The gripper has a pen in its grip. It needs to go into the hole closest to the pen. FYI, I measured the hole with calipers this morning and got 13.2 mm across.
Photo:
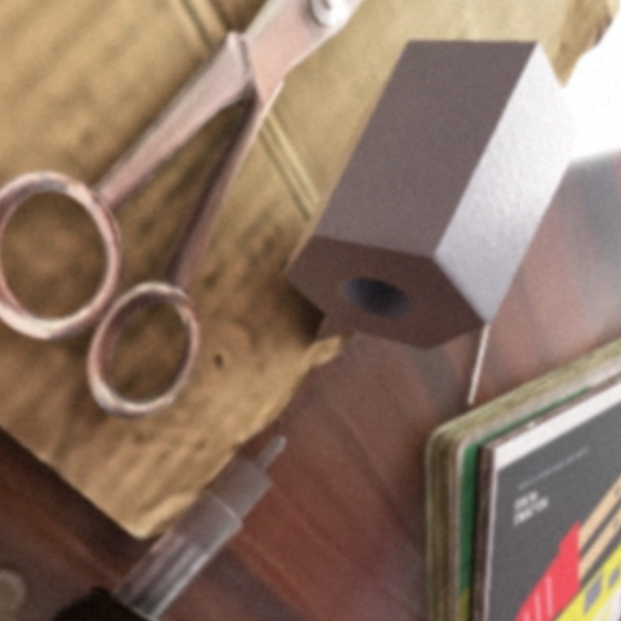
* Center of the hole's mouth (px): (376, 298)
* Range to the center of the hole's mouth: 10.9 cm
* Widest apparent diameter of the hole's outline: 74 px
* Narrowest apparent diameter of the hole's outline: 34 px
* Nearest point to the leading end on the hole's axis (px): (303, 447)
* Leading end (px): (282, 437)
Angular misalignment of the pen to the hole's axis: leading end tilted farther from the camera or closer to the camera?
Farther
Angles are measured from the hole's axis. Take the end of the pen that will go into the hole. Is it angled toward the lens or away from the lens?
Away from the lens
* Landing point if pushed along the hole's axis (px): (355, 289)
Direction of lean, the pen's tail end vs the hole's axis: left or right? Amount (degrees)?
Left, 15°
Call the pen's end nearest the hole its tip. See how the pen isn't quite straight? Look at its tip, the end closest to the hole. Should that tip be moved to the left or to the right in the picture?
Left
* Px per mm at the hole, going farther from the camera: 2.6
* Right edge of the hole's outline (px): (411, 312)
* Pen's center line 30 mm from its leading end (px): (172, 562)
